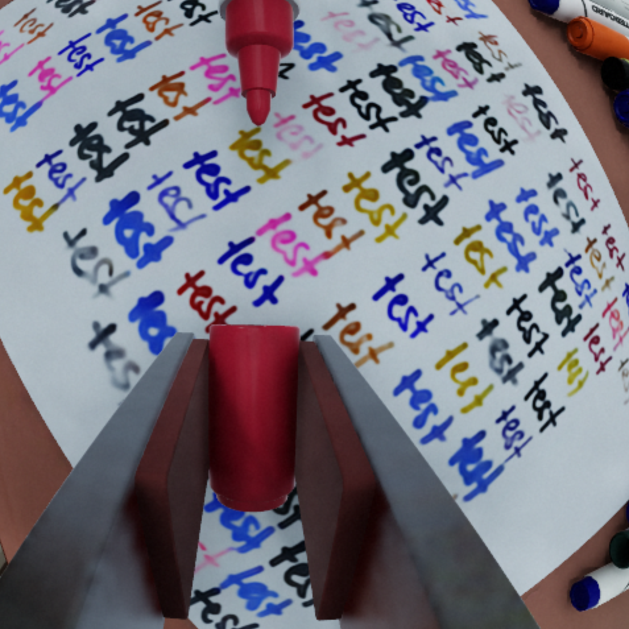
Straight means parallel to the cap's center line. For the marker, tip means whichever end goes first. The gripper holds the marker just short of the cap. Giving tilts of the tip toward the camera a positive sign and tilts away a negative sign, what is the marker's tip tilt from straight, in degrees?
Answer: -8°
